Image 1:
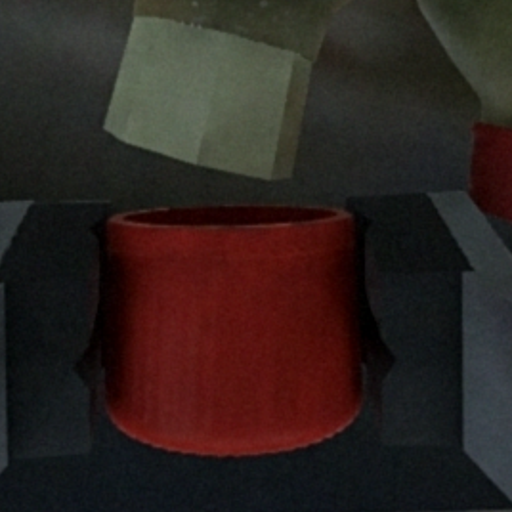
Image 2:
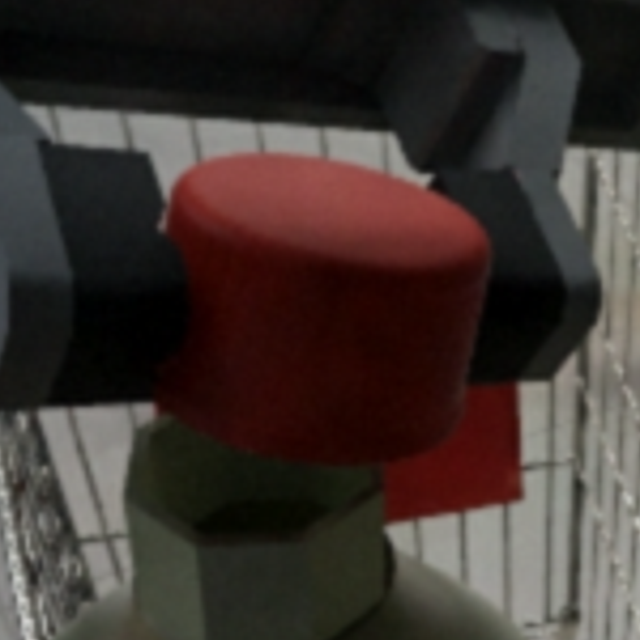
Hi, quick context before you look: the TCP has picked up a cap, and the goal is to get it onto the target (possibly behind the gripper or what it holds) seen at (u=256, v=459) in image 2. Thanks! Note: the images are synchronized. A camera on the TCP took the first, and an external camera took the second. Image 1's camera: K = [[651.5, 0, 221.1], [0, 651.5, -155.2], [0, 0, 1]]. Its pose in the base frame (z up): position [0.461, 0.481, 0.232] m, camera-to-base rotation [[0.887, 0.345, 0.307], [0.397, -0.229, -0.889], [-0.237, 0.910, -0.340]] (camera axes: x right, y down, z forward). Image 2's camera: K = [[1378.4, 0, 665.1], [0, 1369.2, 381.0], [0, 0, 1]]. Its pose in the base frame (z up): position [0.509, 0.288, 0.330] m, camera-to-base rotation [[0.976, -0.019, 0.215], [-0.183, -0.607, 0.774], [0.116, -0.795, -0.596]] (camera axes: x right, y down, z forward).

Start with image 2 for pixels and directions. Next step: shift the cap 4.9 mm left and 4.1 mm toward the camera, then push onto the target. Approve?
No. Swing the cap's back end 12° left and 10° toward the camera, pivoting on its leading end. Then make that move, and push it straight on.
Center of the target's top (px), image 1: (195, 152)
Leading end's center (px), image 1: (229, 214)
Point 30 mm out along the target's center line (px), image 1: (130, 428)
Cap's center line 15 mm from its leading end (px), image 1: (233, 363)
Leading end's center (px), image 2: (304, 385)
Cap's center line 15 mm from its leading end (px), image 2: (332, 244)
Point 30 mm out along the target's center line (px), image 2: (235, 187)
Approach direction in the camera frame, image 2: [-0.12, 0.79, 0.60]
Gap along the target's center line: 5.6 mm
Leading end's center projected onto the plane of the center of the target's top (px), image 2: (307, 429)
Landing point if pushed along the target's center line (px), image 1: (240, 166)
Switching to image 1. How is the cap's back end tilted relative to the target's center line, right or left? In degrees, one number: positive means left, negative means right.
-15
